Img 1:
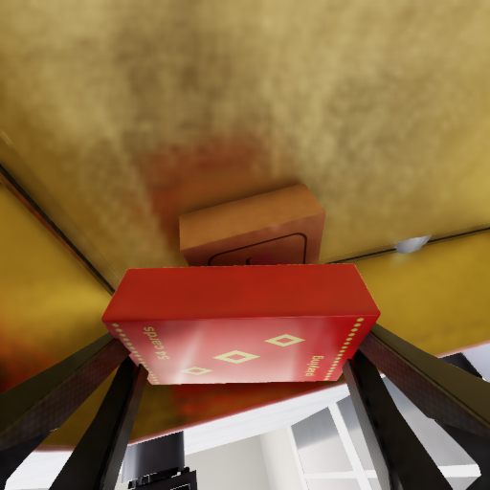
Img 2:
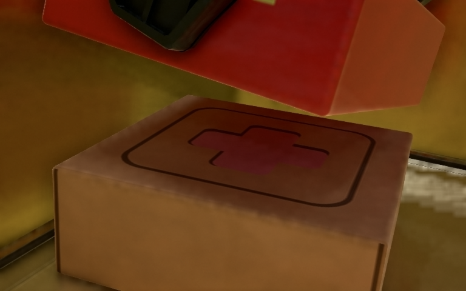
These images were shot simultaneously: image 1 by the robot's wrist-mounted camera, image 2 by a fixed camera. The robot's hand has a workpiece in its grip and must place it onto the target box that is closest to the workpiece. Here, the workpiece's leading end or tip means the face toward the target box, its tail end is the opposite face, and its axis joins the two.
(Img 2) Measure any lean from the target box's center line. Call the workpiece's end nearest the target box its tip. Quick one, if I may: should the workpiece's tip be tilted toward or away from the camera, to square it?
Away

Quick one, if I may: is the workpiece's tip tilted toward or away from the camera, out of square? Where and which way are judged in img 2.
Toward

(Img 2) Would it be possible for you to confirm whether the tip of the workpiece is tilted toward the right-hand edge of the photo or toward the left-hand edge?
It is tilted toward the left-hand edge.

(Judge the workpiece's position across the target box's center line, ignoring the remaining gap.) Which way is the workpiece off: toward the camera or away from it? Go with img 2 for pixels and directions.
Away from the camera, 13 mm.

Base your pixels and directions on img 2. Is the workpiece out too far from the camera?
Yes

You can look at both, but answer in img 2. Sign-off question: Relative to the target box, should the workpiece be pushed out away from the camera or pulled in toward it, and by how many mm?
In toward the camera, 13 mm

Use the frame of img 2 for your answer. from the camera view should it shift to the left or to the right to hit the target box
to the left

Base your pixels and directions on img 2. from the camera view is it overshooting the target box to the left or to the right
to the right

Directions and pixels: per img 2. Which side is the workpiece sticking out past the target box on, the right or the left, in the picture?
right
